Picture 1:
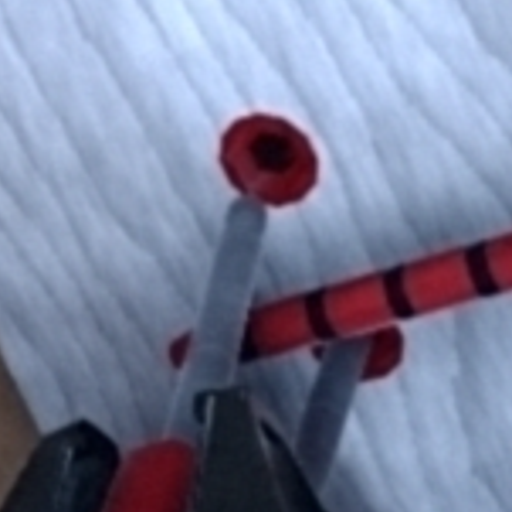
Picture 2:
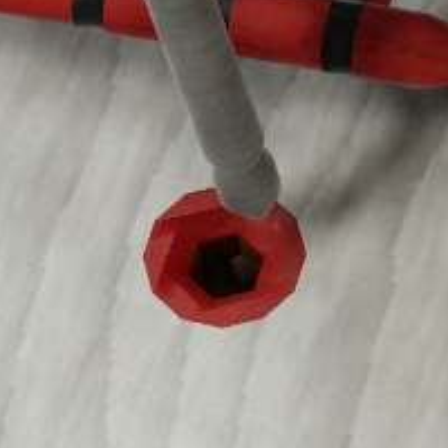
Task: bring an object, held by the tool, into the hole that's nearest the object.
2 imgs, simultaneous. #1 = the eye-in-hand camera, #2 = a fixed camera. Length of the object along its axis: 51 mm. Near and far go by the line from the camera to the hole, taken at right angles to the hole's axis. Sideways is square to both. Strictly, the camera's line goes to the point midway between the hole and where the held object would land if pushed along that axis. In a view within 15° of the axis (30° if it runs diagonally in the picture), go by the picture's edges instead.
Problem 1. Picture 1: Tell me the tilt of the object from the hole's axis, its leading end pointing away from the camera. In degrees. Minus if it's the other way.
5

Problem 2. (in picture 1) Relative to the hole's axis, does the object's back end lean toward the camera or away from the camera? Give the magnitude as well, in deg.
5° toward

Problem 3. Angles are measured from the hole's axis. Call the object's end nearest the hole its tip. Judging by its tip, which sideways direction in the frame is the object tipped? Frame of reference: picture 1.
Left

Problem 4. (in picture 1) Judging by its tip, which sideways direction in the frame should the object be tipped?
Right

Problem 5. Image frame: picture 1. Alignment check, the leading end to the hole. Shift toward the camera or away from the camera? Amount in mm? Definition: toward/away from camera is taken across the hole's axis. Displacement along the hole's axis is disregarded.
2.7 mm toward

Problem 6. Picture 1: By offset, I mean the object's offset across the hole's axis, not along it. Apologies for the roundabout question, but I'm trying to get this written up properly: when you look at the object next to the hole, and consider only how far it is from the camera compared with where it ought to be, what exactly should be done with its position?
Move it closer to the camera
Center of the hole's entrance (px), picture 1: [268, 160]
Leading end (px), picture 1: [250, 199]
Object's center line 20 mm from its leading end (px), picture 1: [220, 323]
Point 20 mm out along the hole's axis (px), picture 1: [208, 276]
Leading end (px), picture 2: [258, 210]
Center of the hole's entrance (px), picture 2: [224, 255]
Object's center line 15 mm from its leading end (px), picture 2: [209, 78]
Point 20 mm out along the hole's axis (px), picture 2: [196, 98]
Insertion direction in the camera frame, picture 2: [0.02, 0.44, 0.90]
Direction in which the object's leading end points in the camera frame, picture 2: [0.14, 0.50, 0.85]
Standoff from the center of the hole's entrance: 3.3 mm
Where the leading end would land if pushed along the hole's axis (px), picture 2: [262, 235]
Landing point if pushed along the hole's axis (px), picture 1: [259, 182]

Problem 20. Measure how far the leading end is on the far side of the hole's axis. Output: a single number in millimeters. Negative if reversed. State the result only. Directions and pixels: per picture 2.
1.0
